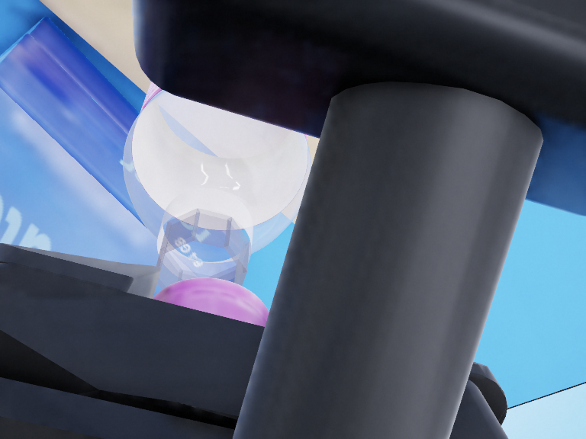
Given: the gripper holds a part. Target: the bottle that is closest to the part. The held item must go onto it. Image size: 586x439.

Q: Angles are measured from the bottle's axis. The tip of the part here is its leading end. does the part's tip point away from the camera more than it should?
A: no

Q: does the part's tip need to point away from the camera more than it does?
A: yes

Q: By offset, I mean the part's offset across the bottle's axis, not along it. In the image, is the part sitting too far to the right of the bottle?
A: Yes

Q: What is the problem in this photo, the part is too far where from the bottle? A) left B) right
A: B

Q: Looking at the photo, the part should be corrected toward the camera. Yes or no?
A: No

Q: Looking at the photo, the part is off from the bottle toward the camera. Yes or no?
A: Yes

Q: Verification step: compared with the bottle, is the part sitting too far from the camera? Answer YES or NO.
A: NO
